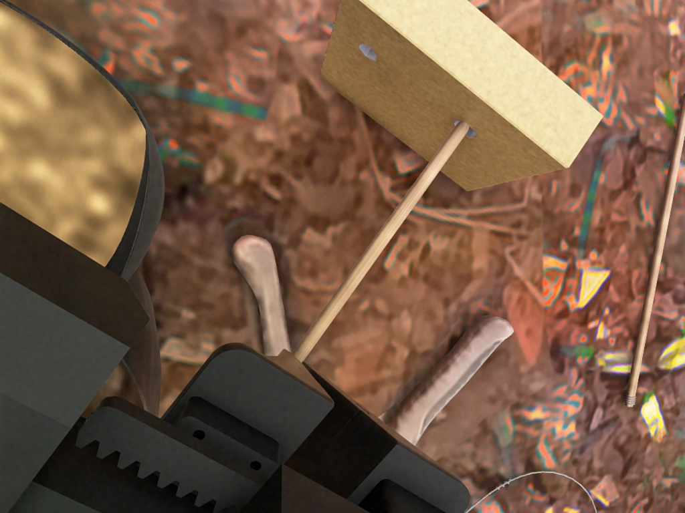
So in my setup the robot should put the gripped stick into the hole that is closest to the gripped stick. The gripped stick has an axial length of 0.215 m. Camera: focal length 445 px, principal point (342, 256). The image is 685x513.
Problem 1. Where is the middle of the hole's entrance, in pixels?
(464, 129)
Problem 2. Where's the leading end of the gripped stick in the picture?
(464, 124)
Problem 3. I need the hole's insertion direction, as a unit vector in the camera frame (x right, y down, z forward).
[0.57, -0.82, 0.05]
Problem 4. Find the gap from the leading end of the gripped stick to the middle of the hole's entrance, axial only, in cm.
0.0 cm
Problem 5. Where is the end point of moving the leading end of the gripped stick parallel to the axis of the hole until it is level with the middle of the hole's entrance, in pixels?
(464, 124)
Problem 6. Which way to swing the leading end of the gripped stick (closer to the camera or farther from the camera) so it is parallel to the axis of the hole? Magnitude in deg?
closer, 0.8°
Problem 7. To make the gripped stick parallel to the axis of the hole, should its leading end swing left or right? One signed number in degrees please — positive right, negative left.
-1.0
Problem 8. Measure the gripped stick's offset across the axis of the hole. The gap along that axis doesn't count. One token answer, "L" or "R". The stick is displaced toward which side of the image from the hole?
L
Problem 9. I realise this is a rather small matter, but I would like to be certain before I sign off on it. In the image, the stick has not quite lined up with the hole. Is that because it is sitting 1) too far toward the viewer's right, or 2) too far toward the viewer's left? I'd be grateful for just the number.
2
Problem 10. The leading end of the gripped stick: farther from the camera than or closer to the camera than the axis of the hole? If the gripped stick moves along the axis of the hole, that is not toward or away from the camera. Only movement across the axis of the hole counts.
closer
